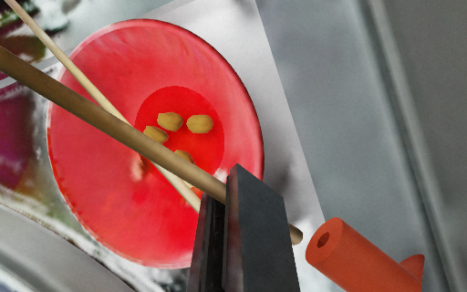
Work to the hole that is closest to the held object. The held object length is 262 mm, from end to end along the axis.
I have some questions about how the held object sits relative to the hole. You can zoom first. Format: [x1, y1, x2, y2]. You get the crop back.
[280, 192, 380, 292]
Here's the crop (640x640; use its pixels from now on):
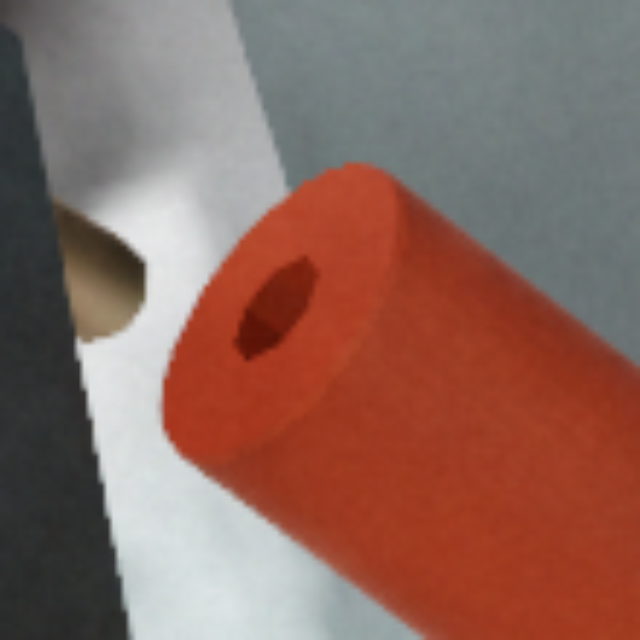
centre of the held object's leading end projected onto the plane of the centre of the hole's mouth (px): (245, 395)
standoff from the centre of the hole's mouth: 10 mm

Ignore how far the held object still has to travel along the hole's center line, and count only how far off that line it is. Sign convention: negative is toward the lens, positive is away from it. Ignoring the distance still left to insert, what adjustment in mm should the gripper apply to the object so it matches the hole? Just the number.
4

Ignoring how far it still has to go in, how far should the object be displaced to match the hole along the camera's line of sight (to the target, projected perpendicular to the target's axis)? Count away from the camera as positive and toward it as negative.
+4 mm
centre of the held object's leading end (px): (119, 300)
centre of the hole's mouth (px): (276, 307)
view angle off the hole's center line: 65°

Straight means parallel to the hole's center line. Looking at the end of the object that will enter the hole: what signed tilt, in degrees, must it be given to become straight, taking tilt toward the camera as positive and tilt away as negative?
17°

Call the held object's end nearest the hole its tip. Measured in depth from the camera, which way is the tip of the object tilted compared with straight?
Away from the camera
